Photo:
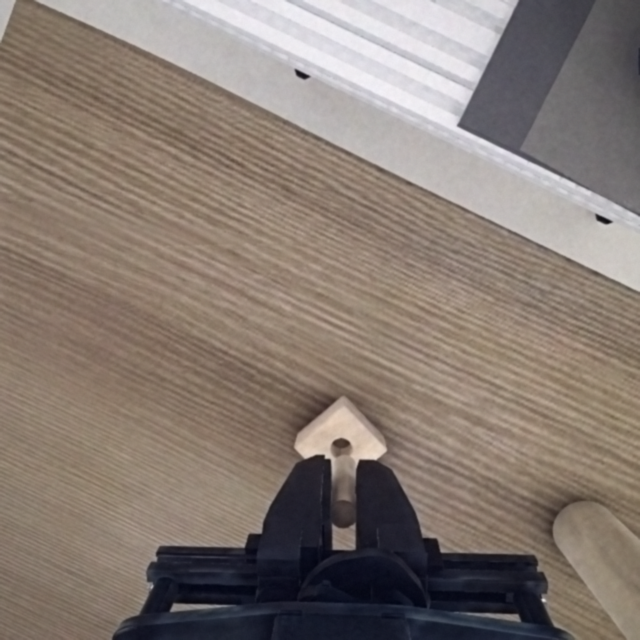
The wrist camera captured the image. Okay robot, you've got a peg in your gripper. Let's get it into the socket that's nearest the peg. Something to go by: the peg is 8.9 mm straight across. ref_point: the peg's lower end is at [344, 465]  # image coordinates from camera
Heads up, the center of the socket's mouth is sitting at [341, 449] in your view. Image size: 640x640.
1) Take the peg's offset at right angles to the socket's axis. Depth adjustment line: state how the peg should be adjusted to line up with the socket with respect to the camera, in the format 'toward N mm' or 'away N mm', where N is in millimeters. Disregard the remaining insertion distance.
away 3 mm
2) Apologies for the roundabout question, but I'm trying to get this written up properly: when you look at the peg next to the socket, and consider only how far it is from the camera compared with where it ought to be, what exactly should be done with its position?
Move it farther from the camera
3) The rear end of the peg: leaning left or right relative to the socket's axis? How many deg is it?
left, 1 degree
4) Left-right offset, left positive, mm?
-2 mm
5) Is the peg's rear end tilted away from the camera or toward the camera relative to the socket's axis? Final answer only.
toward
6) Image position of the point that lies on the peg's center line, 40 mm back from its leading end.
[343, 506]
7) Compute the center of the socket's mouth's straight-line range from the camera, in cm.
23.0 cm
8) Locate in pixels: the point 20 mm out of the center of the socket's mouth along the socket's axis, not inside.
[340, 467]
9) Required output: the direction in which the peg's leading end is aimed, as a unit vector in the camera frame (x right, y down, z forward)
[0.06, -0.03, 1.00]
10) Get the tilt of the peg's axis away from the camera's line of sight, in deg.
18 degrees
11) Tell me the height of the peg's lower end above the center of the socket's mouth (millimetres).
25 mm
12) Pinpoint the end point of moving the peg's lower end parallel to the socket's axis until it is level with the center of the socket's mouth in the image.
[344, 442]
